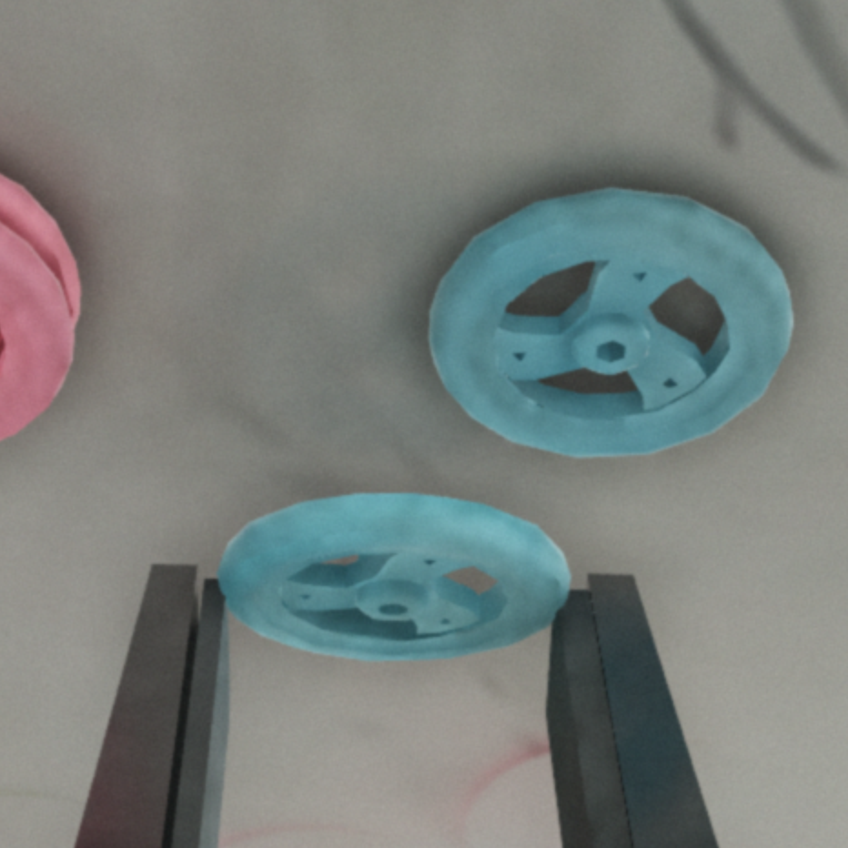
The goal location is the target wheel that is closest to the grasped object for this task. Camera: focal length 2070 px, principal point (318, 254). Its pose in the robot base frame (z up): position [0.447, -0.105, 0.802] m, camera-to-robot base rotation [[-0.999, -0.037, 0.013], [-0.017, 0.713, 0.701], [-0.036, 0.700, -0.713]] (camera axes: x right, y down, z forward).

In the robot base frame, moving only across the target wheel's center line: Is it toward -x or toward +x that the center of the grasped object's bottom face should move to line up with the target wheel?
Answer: -x
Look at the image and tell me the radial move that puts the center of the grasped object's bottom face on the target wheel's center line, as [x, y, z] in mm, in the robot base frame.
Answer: [-17.3, -18.9, 0.0]
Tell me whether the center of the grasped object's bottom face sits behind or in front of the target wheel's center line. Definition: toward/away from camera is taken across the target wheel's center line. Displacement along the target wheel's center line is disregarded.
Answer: behind
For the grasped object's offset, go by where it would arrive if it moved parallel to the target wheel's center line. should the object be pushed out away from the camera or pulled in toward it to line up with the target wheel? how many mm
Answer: pulled in toward the camera, 17.0 mm
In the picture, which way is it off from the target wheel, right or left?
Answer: left
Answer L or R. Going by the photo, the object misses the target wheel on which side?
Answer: L
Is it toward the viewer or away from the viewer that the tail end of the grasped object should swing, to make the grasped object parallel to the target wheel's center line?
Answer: toward
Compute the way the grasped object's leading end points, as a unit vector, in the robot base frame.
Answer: [0.01, -0.24, -0.97]
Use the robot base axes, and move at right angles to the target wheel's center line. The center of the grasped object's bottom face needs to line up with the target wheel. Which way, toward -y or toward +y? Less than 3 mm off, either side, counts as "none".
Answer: -y
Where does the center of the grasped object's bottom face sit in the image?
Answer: (393, 555)
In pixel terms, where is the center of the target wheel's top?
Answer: (610, 351)
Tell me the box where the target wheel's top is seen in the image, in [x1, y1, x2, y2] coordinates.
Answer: [434, 224, 789, 464]
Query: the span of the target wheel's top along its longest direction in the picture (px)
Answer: 356 px
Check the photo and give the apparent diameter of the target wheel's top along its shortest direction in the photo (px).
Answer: 239 px
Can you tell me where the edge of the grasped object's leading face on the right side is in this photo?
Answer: (566, 554)
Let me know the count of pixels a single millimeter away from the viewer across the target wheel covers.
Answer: 8.1
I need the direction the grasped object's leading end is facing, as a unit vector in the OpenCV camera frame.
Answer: [0.03, -0.85, 0.52]
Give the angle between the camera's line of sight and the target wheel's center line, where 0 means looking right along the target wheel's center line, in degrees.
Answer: 47°
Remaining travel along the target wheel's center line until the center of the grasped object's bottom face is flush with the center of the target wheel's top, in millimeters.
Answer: 7.9 mm
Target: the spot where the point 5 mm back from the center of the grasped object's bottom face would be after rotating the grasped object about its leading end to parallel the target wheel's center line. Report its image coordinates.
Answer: (393, 602)
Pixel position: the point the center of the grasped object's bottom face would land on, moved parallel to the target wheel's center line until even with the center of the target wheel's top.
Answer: (394, 485)
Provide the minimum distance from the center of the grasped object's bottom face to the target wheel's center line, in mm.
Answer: 25.6 mm
